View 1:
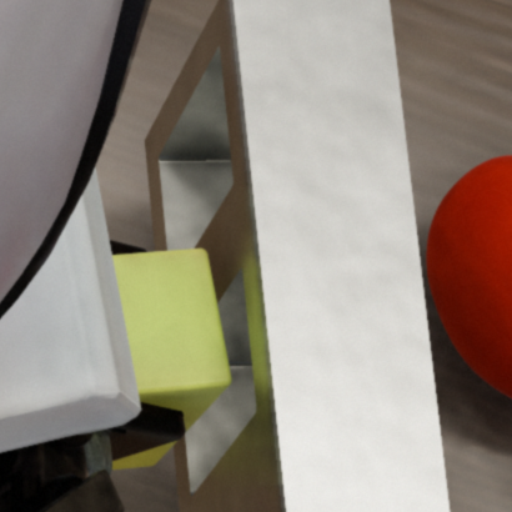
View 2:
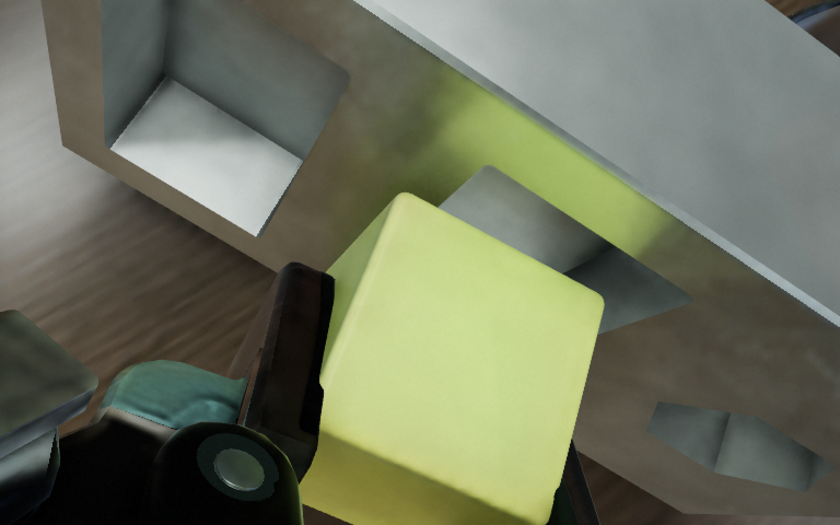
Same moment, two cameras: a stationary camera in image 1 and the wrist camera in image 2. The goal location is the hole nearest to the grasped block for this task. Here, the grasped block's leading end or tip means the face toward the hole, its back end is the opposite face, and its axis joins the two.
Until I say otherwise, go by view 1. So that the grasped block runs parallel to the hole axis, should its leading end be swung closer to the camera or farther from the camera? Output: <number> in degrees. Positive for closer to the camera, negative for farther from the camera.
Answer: 4
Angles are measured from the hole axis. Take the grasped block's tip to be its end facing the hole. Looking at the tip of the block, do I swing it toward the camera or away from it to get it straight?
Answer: Toward
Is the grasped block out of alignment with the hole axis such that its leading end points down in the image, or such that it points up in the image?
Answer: Up
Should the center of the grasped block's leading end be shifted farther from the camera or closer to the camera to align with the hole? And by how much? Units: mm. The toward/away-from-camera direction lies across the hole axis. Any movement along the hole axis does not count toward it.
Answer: Closer, 8 mm
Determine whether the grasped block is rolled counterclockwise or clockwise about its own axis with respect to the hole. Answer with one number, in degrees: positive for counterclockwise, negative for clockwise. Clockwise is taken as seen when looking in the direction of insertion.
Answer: -1
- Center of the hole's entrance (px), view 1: [215, 386]
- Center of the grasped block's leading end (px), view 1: [182, 360]
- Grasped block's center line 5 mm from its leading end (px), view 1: [159, 362]
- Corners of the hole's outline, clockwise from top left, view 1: [242, 266], [256, 411], [190, 498], [178, 363]
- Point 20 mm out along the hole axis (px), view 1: [122, 388]
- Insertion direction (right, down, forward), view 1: [0.97, -0.02, 0.23]
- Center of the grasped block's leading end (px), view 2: [415, 305]
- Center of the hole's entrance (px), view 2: [485, 294]
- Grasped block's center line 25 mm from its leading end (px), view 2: [358, 461]
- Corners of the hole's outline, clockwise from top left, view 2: [345, 290], [487, 162], [698, 300], [484, 373]
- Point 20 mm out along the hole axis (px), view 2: [431, 412]
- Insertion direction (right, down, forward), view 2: [0.42, -0.81, 0.41]
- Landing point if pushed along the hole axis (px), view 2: [429, 277]
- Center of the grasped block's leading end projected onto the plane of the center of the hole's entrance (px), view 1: [206, 359]
